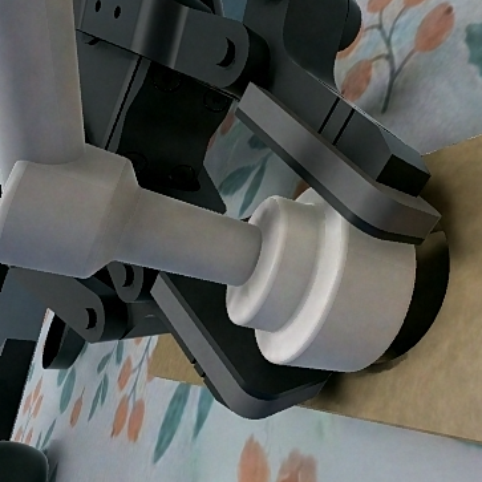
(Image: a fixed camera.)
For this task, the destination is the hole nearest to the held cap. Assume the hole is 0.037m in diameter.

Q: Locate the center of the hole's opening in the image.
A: (380, 278)

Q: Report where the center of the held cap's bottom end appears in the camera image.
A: (362, 287)

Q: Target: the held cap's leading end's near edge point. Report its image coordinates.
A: (412, 306)

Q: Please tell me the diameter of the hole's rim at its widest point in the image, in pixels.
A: 166 px

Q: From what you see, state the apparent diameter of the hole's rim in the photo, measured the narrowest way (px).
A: 115 px

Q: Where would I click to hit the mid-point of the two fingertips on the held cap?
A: (329, 295)

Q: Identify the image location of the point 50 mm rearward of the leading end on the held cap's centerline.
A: (51, 203)

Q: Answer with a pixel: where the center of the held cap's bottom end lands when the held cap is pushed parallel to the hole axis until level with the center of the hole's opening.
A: (372, 290)

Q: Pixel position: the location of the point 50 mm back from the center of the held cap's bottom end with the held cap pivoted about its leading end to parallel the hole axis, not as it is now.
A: (55, 192)

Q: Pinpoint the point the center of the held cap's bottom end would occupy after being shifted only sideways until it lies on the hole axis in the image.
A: (371, 275)

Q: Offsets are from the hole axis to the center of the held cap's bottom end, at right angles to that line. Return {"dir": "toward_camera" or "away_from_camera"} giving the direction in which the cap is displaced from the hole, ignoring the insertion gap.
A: {"dir": "away_from_camera"}

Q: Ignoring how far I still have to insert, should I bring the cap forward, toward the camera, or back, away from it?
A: I should bring it forward.

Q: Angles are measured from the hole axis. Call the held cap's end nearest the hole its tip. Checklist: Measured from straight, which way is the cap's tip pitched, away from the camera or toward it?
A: The tip is pitched 9° toward the camera.

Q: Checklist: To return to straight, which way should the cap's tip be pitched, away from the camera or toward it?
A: The tip should be pitched 9° away from the camera.

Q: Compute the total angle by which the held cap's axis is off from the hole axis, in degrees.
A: 10 deg
